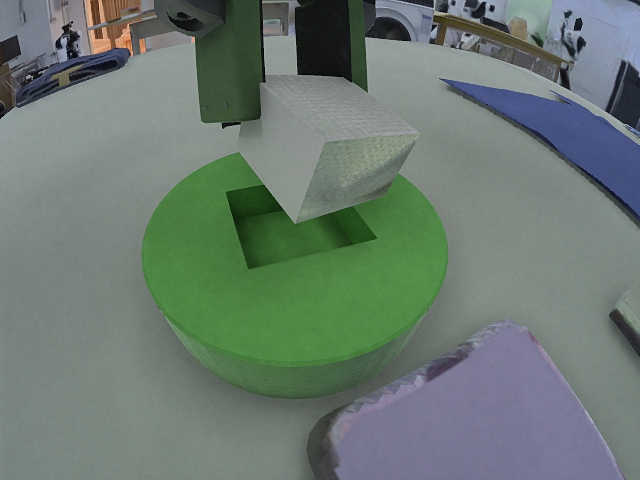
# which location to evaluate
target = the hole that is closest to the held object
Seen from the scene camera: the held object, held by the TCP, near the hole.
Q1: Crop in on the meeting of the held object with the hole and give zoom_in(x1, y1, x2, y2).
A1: zoom_in(120, 40, 470, 390)
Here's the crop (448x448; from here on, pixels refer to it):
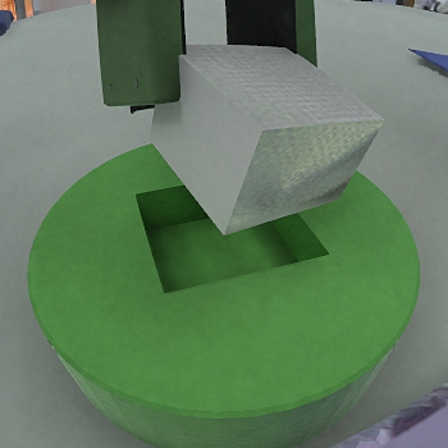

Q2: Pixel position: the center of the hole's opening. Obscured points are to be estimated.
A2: (223, 220)

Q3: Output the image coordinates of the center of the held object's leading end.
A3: (245, 168)

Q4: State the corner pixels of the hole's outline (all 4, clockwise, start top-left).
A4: (135, 194), (269, 171), (329, 254), (157, 295)

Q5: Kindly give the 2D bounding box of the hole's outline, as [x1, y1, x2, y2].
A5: [135, 171, 329, 295]

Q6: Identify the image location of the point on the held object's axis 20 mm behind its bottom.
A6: (278, 81)

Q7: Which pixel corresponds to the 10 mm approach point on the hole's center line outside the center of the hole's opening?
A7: (223, 183)

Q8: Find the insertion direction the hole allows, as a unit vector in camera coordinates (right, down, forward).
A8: [-0.05, 0.71, 0.70]

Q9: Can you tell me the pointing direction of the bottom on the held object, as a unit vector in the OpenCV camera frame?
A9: [-0.30, 0.61, 0.74]

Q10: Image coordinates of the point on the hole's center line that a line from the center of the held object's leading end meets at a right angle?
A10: (223, 169)

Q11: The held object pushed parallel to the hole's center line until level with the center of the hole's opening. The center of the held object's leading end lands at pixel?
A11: (243, 219)

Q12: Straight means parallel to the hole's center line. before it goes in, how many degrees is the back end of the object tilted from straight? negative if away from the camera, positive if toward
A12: +6°

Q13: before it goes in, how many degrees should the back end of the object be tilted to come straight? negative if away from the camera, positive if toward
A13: -6°

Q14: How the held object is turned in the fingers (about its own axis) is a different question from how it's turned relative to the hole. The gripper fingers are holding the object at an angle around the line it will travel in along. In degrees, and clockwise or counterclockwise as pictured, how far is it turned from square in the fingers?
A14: 3 degrees, clockwise

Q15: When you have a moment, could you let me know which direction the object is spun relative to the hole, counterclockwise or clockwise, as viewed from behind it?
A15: Counterclockwise

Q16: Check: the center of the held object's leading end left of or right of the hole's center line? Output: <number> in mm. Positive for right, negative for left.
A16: 4.5

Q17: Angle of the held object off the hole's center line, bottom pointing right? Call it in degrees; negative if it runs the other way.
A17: -14

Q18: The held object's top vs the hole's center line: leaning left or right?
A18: right
